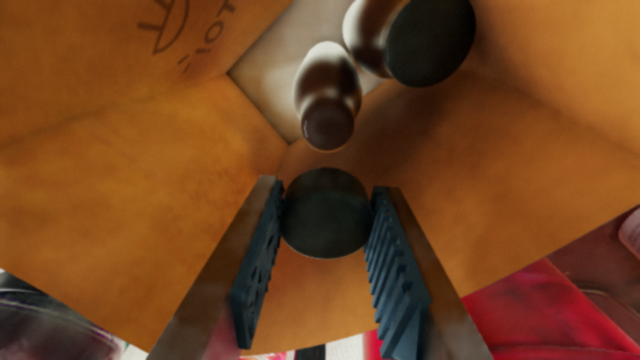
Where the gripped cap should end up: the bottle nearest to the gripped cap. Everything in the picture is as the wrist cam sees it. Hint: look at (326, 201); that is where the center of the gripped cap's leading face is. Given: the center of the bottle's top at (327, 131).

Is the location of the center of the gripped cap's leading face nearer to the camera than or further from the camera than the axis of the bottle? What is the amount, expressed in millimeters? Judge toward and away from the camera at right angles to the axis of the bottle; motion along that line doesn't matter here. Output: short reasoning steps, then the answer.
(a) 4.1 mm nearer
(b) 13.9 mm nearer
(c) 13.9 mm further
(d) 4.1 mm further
Leading end at (326, 201), bottle at (327, 131)
Gap along the axis ≈ 33.9 mm
Pushed straight on, it lands at (326, 157)
Its miss has a component of 25.8 px further from the camera
Scale that way ≈ 1.85 px/mm
Offset = 25.8 / 1.85 = 13.9 mm
Answer: c
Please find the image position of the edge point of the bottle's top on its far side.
(327, 151)
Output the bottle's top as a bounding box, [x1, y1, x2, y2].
[304, 108, 350, 151]
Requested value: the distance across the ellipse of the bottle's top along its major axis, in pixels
45
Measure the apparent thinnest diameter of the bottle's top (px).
42
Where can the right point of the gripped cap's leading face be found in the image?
(367, 201)
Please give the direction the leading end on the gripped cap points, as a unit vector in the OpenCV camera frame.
[0.01, -0.57, 0.82]
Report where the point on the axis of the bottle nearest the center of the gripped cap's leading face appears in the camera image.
(326, 171)
